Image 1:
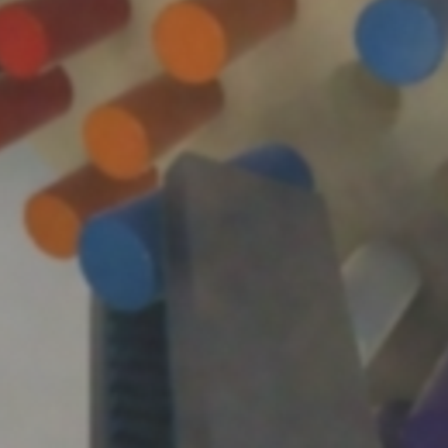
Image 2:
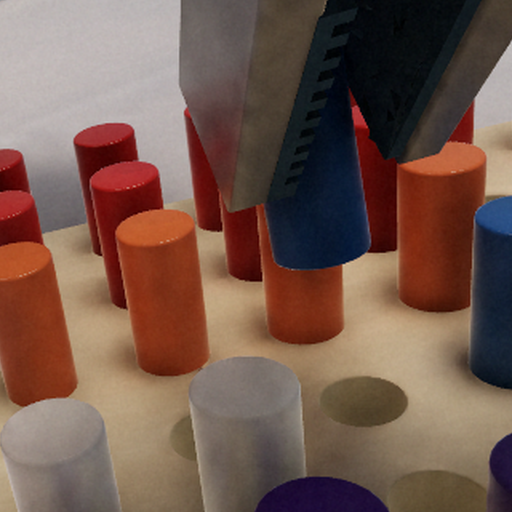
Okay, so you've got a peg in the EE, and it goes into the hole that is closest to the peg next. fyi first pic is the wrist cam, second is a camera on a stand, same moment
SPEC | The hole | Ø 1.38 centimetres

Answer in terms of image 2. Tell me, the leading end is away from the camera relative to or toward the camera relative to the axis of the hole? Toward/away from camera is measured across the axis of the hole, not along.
toward
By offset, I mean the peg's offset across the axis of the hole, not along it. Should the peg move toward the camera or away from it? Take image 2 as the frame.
away
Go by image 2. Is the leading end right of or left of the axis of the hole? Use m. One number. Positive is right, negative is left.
-0.0053
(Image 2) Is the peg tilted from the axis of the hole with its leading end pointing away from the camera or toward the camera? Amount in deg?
toward, 8°
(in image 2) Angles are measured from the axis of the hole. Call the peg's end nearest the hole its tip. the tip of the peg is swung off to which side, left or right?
right
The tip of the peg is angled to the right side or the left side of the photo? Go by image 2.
It is angled to the right side.
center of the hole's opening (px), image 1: (364,96)
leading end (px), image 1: (280,182)
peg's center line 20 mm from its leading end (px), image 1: (204,220)
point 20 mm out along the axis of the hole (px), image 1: (322,134)
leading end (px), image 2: (321,253)
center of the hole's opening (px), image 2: (362,399)
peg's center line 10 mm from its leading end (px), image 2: (311,192)
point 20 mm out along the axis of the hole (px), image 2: (359,300)
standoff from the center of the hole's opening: 0.0305 m
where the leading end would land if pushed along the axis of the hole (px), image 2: (329,409)
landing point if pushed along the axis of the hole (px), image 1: (348,119)
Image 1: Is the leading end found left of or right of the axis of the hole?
left
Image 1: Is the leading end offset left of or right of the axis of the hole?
left
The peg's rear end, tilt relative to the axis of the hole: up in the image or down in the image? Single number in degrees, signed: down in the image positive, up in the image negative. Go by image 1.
-4
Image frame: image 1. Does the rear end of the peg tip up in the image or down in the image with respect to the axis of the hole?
up
